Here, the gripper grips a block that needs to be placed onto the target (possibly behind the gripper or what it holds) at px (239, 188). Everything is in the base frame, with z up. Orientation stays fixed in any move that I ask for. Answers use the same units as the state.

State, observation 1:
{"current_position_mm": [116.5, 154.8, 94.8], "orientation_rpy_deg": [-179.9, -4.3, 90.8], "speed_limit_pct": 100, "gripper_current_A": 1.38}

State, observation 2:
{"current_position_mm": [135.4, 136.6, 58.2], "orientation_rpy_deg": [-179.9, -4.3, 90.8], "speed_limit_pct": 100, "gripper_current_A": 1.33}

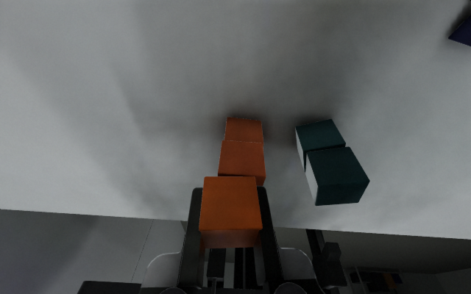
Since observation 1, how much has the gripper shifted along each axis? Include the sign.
[18.9, -18.2, -36.6]
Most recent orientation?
[-179.9, -4.3, 90.8]
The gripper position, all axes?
[135.4, 136.6, 58.2]
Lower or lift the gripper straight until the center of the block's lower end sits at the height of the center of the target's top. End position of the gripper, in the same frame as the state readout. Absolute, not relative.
[135.4, 136.6, 55.6]
